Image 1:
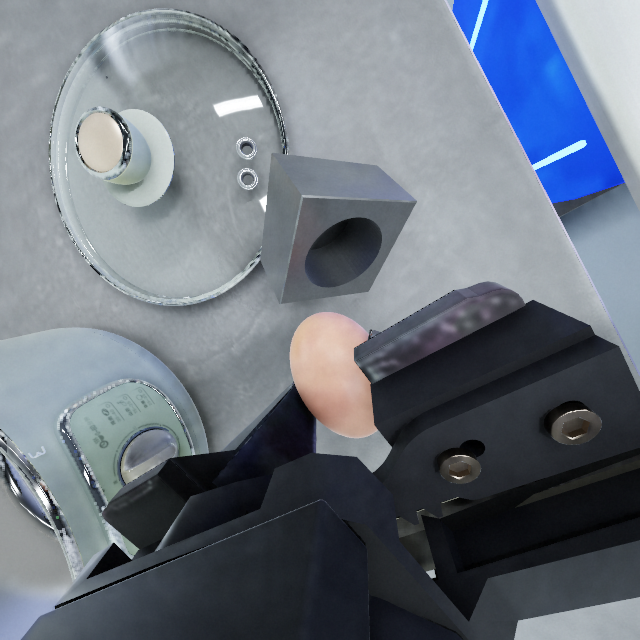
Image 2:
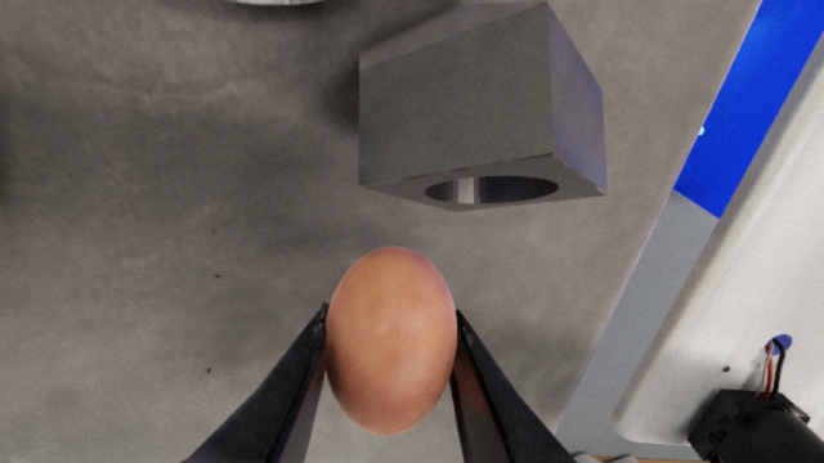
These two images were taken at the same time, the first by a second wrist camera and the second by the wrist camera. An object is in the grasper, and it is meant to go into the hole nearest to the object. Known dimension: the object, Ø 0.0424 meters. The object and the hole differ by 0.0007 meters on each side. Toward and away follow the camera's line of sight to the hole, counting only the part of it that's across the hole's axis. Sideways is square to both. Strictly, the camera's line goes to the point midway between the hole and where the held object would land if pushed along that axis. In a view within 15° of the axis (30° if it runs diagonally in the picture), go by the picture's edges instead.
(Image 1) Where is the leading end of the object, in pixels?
(312, 317)

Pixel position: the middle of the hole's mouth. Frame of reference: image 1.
(344, 256)

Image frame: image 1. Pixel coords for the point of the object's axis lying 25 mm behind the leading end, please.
(334, 361)

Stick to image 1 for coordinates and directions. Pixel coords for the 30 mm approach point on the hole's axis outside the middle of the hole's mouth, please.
(373, 297)

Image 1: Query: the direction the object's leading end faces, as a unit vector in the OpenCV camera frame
[-0.43, -0.83, 0.35]

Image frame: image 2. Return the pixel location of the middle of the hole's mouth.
(489, 191)

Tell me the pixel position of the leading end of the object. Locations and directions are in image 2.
(397, 246)

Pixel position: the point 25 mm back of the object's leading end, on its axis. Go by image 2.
(392, 323)

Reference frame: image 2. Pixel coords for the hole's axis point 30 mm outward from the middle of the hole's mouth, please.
(492, 282)

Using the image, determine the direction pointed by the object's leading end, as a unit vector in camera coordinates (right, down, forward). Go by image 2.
[0.08, -1.00, -0.06]

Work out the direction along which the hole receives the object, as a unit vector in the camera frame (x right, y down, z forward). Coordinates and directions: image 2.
[0.00, -0.99, 0.12]

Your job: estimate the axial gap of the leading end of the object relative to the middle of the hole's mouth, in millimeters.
18.5

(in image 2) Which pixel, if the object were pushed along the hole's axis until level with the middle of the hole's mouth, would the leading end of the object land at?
(397, 189)

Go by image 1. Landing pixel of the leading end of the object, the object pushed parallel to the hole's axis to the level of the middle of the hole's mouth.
(299, 292)

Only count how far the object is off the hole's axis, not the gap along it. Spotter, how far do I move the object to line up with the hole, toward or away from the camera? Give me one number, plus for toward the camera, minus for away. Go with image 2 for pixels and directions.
-6.2 mm

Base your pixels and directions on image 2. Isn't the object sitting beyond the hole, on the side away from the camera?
No

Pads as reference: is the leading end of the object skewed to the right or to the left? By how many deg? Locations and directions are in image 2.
1 degree left

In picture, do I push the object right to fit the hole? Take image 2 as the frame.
Yes

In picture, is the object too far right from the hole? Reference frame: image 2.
No

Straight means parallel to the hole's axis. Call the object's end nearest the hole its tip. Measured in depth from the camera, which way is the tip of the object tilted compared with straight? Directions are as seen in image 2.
Toward the camera

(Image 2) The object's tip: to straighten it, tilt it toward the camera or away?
Away, by 10°.

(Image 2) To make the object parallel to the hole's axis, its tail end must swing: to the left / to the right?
Right

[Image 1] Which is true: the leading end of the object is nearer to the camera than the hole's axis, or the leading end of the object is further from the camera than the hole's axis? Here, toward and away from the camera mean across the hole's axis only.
Further
